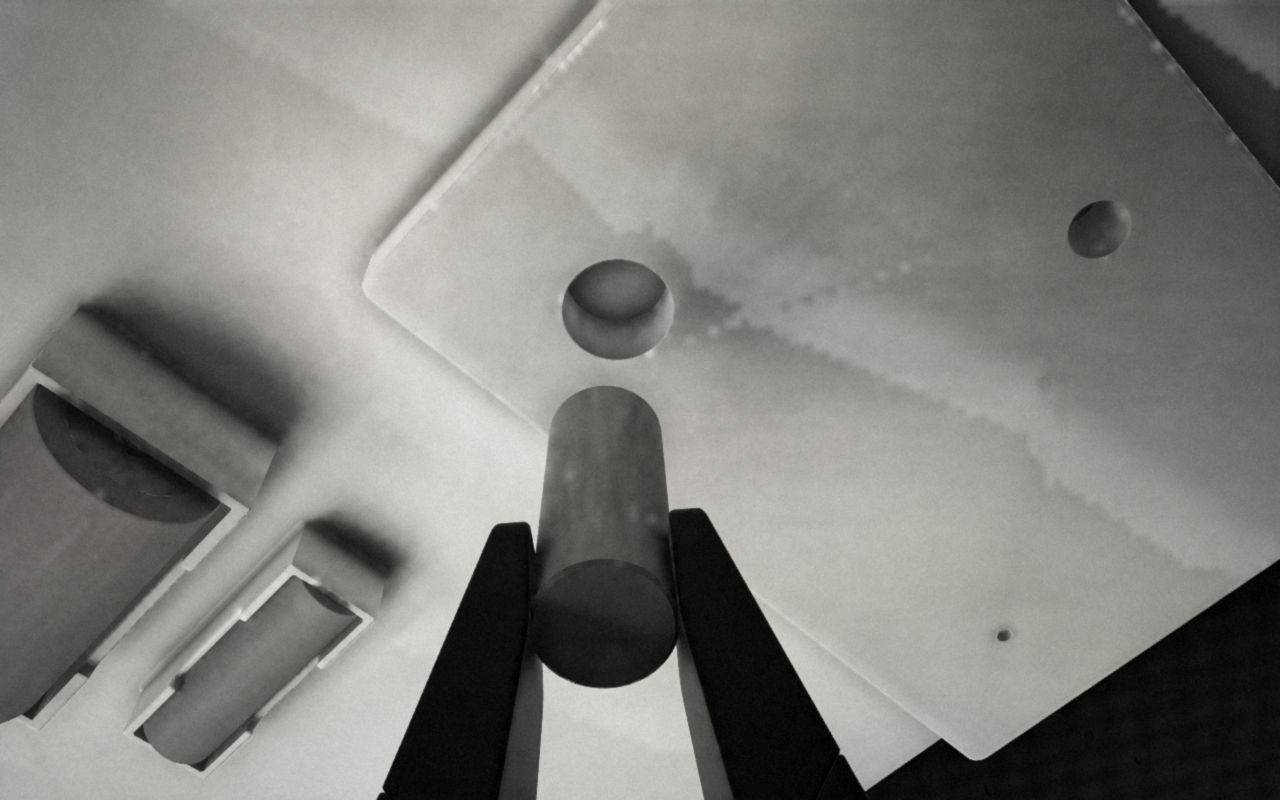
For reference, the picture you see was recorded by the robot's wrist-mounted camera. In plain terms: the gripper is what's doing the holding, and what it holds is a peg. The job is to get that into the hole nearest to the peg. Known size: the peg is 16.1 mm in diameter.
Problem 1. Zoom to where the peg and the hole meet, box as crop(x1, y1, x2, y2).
crop(270, 60, 1010, 800)
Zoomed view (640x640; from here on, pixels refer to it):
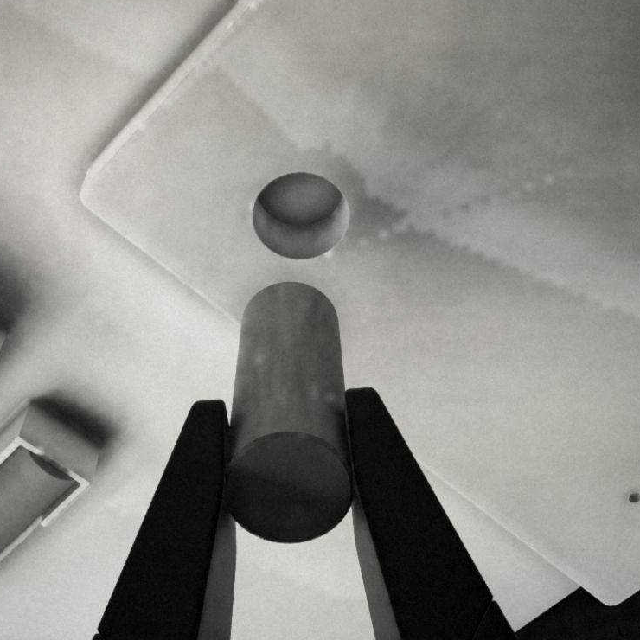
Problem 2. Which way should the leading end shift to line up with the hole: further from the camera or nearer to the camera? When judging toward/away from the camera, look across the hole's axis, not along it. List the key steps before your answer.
Leading end at (290, 325), hole at (300, 217)
Gap along the axis ≈ 19.2 mm
Pushed straight in, it lands at (289, 269)
Its miss has a component of 52.6 px further from the camera
Scale that way ≈ 4.97 px/mm
Offset = 52.6 / 4.97 = 10.6 mm
Answer: nearer
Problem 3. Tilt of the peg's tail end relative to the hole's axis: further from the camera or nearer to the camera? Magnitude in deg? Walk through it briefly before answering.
If it were straight, the peg would be seen about 32° from end-on
It's seen about 24° from end-on
Its tail end leans 32 - 24 = 8° nearer to the camera, so its leading end points further from the camera
Answer: nearer, 8°
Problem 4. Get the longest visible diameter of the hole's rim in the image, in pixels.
95 px
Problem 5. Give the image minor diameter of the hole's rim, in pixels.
85 px
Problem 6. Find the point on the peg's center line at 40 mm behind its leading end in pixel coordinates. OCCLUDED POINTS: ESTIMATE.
(289, 451)
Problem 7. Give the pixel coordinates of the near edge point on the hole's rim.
(300, 172)
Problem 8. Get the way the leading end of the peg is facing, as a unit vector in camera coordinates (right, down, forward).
[-0.02, -0.38, 0.92]
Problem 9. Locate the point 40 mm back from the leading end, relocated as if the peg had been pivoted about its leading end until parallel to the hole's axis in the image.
(291, 484)
